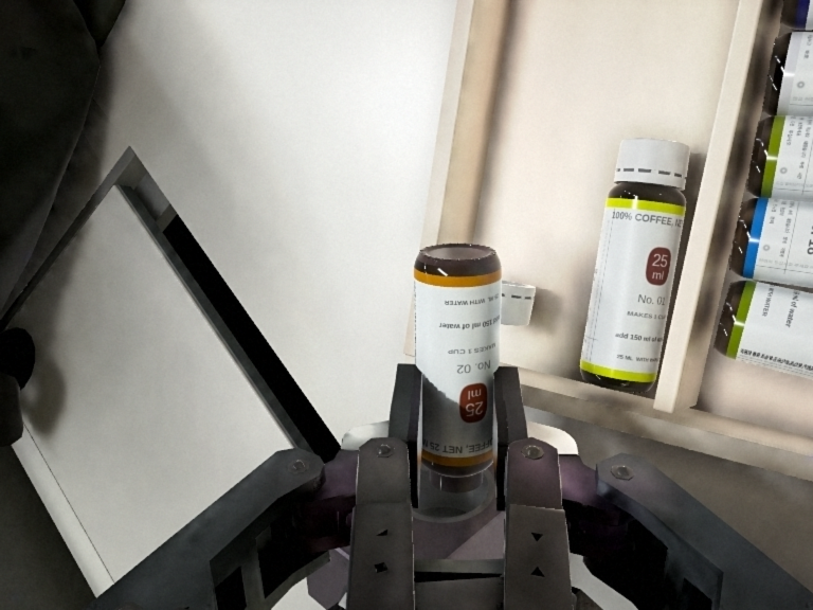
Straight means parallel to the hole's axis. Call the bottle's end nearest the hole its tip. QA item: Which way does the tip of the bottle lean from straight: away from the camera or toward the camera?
The tip leans 9° toward the camera.

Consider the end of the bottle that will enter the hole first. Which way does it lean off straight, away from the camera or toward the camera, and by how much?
Toward the camera, 9°

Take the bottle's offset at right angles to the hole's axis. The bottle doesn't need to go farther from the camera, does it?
Yes, it does.

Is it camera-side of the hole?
Yes.

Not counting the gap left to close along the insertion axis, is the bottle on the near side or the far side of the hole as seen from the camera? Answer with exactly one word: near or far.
near

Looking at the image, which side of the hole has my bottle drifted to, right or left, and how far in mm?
Right, 4.3 mm

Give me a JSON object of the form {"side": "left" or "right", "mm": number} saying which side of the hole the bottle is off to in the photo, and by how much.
{"side": "right", "mm": 4.3}
